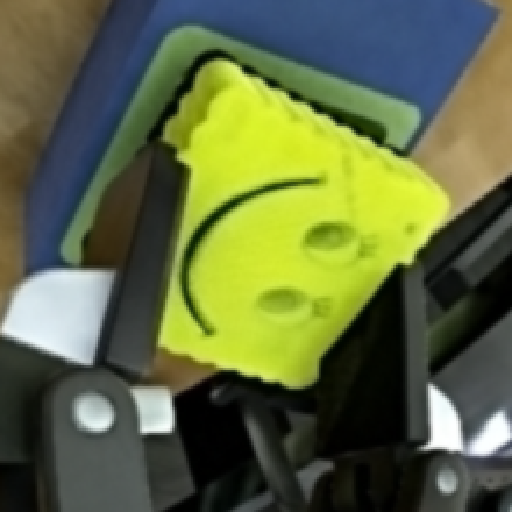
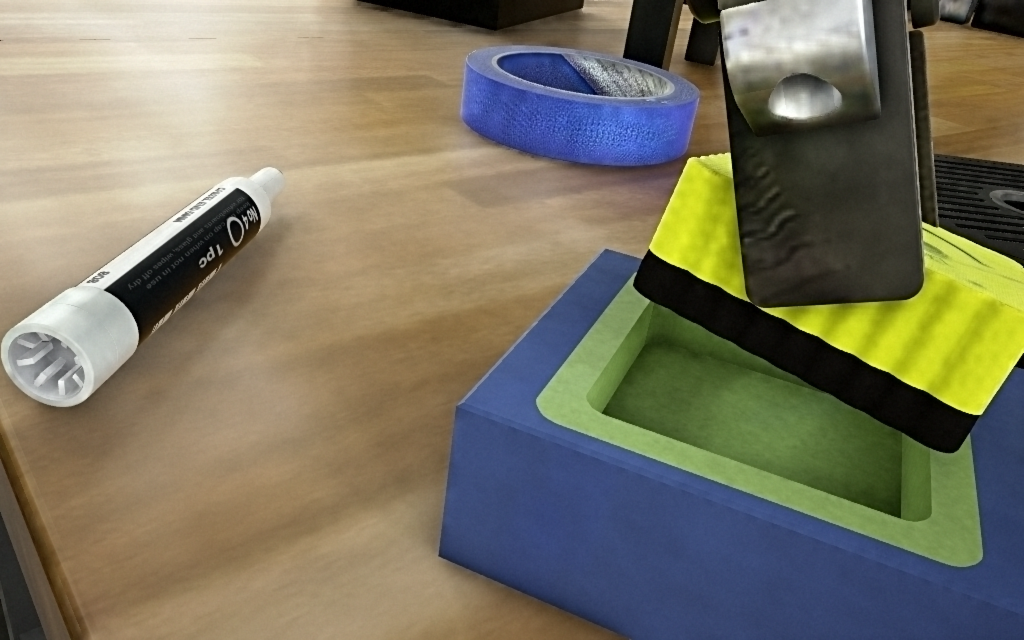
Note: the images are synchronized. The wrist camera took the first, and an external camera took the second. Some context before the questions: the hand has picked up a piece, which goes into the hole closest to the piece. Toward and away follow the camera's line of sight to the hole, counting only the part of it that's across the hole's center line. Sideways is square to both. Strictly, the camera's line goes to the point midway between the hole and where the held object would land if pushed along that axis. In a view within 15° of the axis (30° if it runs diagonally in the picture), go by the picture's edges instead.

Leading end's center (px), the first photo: [246, 205]
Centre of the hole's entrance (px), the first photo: [243, 191]
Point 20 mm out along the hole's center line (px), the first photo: [272, 256]
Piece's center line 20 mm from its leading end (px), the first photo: [271, 261]
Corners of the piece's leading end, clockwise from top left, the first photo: [205, 39], [409, 153], [279, 329], [74, 249]
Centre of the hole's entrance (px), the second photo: [769, 382]
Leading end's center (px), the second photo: [806, 331]
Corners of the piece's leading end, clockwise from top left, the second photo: [623, 288], [710, 245], [957, 366], [955, 464]
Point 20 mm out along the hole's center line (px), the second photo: [804, 277]
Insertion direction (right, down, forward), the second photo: [-0.13, 0.87, 0.48]
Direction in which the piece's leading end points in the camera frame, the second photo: [-0.34, 0.86, 0.39]
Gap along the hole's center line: 9.2 mm
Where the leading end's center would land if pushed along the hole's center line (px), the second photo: [790, 377]
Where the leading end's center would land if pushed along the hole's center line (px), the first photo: [234, 177]

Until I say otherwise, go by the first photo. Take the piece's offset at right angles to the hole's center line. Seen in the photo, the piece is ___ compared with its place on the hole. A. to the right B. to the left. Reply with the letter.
B

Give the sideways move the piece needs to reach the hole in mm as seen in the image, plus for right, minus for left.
+0.6 mm

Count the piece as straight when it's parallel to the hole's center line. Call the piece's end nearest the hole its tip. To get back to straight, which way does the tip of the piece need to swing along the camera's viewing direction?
Toward the camera

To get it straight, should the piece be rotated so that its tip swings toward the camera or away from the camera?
Toward the camera

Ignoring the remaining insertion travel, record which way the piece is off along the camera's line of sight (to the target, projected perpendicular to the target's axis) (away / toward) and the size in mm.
Toward, 5.0 mm

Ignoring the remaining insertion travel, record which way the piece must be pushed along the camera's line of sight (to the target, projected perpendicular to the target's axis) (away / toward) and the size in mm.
Away, 5.0 mm

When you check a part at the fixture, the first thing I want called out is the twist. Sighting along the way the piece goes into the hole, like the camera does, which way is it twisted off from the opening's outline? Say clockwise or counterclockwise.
clockwise

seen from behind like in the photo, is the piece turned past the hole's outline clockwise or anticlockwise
clockwise

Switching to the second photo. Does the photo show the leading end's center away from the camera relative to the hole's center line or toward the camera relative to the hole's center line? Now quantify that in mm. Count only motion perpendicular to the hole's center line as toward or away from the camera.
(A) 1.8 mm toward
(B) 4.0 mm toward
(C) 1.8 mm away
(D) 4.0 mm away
D

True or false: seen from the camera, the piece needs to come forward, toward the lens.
True
